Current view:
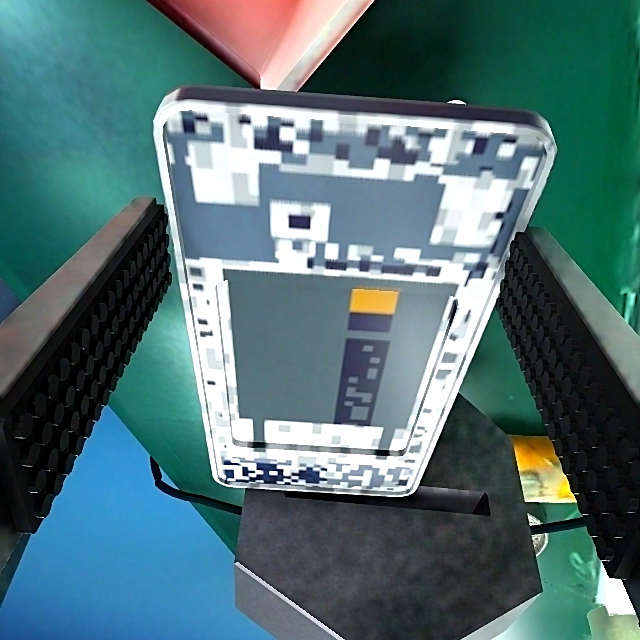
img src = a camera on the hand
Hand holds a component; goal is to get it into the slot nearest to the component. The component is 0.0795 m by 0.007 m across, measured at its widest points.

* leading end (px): (314, 484)
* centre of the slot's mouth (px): (387, 494)
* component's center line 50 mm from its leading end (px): (322, 419)
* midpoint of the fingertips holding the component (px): (337, 242)
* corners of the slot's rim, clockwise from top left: (286, 473), (487, 492), (490, 516), (283, 496)
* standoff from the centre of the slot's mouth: 1.6 mm
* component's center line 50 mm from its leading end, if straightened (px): (326, 411)
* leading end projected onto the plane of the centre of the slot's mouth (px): (314, 486)
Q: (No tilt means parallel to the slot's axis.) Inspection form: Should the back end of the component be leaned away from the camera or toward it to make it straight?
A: The back end should be leaned 4° away from the camera.
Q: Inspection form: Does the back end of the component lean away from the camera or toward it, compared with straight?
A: The back end leans 4° toward the camera.
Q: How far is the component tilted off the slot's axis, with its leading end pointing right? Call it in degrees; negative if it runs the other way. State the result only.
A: +1
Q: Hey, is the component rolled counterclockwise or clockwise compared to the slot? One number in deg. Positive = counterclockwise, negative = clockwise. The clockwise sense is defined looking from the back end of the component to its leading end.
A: +1
